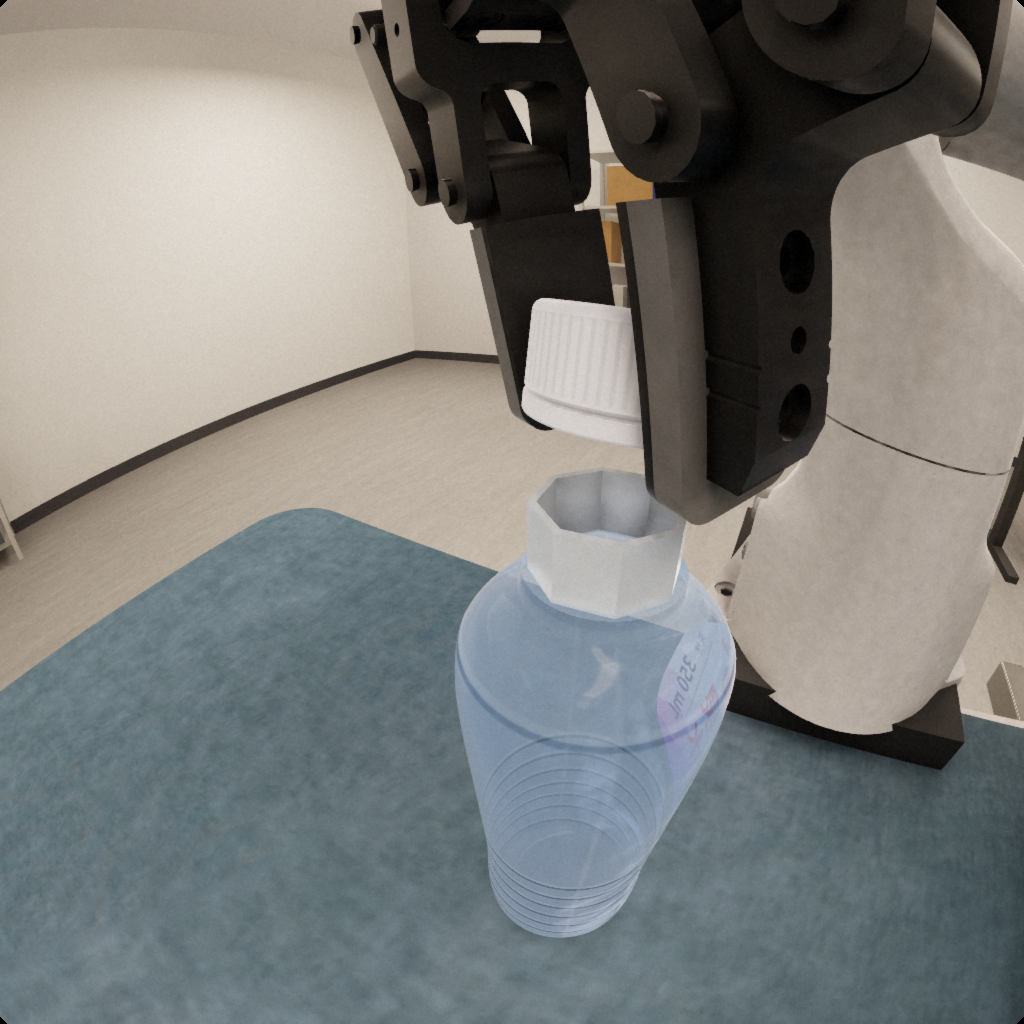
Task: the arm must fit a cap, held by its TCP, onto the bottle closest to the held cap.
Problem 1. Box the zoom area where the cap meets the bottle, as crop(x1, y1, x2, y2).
crop(390, 320, 750, 680)
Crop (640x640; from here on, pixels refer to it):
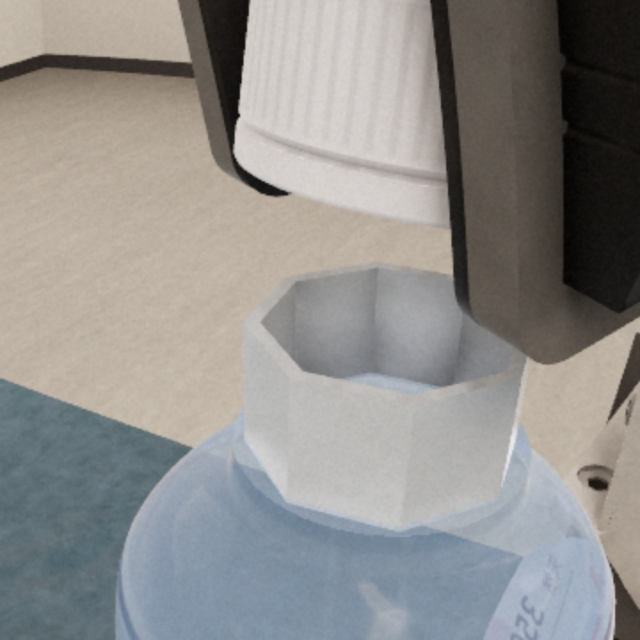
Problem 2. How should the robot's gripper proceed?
Tilt the cap's top 4.9° left and 5.3° toward the camera, pivoting on its lower end. Move the cap 1.5 mm left and 1.8 mm toward the camera. Then push it straight on.
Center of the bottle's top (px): [393, 322]
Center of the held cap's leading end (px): [421, 175]
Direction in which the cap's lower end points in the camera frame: [-0.08, 0.90, 0.42]
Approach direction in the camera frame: [0.02, 0.87, 0.49]
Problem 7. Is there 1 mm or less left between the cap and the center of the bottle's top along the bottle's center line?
No
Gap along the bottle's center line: 13.8 mm
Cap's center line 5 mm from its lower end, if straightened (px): [424, 120]
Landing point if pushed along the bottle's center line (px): [410, 315]
